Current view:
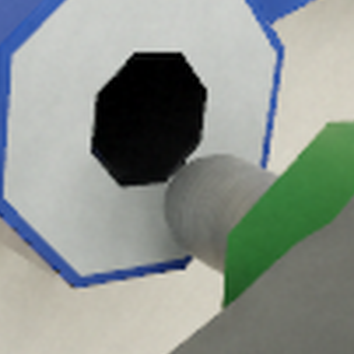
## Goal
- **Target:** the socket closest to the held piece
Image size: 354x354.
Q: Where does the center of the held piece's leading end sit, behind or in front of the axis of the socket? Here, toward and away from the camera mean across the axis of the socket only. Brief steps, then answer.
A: Leading end at (202, 199), socket at (150, 120)
Gap along the axis ≈ 4.8 mm
Pushed straight in, it lands at (174, 185)
Its miss has a component of 49.4 px away from the viewer
Scale that way ≈ 7.17 px/mm
Offset = 49.4 / 7.17 = 6.9 mm
So: behind
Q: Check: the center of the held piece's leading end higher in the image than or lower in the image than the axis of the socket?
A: lower
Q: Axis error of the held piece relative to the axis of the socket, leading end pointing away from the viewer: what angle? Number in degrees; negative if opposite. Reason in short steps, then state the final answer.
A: If it were straight, the held piece would be seen about 45° from end-on
It's seen about 35° from end-on
Its back end leans 45 - 35 = 10° toward the viewer, so its leading end points away from the viewer
So: 10
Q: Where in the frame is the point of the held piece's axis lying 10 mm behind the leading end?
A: (253, 226)
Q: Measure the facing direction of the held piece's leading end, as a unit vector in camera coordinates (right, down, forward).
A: [-0.62, -0.32, 0.71]
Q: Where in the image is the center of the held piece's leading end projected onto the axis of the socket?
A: (179, 133)
